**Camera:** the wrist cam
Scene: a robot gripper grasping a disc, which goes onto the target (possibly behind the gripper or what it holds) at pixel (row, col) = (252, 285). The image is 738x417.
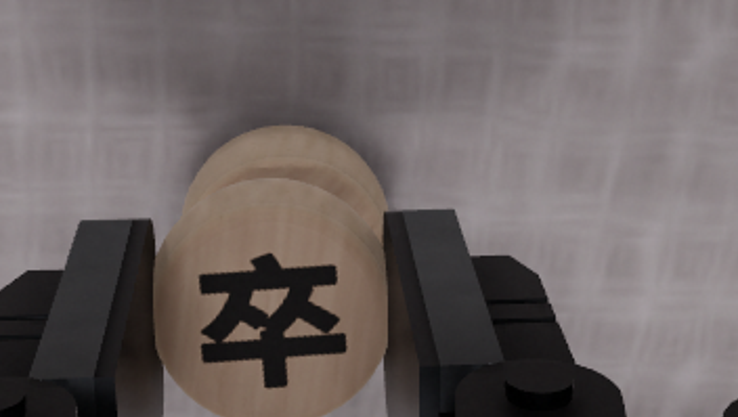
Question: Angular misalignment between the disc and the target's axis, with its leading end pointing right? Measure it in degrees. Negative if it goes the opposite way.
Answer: -1

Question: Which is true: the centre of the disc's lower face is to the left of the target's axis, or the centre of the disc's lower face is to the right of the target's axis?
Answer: left

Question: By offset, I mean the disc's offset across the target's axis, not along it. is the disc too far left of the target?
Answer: yes

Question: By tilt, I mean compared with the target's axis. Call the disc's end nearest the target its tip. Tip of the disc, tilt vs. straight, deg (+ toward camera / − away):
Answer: -10°

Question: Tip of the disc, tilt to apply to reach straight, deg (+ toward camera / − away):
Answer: 10°

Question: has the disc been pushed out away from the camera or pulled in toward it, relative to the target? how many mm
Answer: pulled in toward the camera, 6.8 mm

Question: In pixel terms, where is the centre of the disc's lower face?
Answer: (271, 283)

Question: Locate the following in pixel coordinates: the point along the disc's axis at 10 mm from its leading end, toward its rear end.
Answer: (271, 319)

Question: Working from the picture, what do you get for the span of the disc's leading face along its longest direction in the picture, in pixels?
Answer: 229 px

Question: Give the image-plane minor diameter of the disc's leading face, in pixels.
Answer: 214 px

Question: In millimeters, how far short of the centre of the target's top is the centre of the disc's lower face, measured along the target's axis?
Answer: 18.9 mm

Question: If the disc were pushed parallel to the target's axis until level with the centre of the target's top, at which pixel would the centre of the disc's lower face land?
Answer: (273, 199)

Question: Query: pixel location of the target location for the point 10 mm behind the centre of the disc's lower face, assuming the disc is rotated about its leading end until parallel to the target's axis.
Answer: (270, 335)
